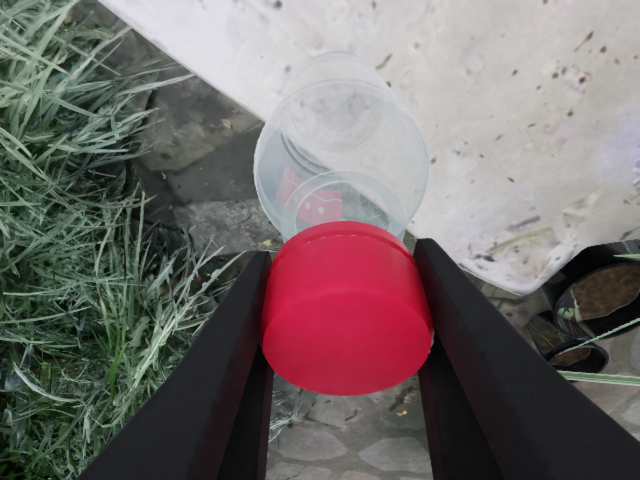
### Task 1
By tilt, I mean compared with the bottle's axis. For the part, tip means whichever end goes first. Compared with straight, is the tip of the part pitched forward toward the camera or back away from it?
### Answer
The tip is pitched forward toward the camera.
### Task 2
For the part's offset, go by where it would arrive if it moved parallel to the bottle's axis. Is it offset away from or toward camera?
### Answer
Away
